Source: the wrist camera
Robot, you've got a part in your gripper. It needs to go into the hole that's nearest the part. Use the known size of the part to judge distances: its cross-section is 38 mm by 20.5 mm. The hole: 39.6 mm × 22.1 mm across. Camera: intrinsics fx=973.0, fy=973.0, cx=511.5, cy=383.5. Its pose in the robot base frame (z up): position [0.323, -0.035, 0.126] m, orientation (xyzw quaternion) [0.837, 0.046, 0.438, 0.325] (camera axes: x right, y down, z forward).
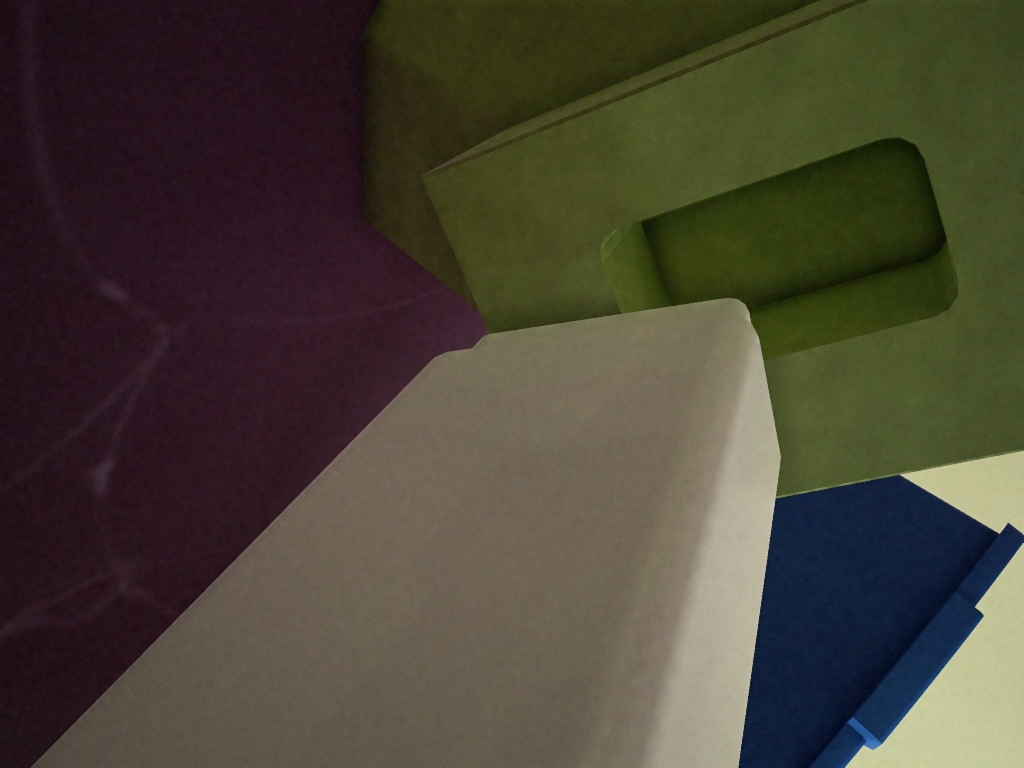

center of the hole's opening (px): (770, 271)
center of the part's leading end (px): (617, 379)
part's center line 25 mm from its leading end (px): (564, 479)
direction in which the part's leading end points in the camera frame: [0.30, -0.40, 0.86]
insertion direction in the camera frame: [0.32, -0.40, 0.86]
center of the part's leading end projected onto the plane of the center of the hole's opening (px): (638, 342)
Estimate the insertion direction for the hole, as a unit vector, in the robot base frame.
[0.93, 0.00, -0.36]
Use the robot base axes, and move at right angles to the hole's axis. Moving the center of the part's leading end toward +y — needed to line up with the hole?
yes
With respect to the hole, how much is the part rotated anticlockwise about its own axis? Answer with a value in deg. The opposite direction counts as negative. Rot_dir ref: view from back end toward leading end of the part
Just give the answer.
-8
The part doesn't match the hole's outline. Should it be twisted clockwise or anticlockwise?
anticlockwise
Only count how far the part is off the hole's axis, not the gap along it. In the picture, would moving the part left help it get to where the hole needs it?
No
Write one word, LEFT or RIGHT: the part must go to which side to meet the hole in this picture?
RIGHT
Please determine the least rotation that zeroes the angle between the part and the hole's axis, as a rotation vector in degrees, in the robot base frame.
[0, -1, 1]
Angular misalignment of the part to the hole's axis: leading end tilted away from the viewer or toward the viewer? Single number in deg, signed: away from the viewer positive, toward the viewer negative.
+1
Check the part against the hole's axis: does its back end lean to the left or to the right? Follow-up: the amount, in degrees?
right, 1°
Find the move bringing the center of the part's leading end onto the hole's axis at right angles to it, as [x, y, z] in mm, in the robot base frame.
[3.6, 16.6, 9.5]
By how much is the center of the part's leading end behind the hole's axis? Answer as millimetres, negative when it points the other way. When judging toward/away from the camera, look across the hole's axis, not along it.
+15.8
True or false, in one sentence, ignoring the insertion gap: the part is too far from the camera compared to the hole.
True, it is too far from the camera.
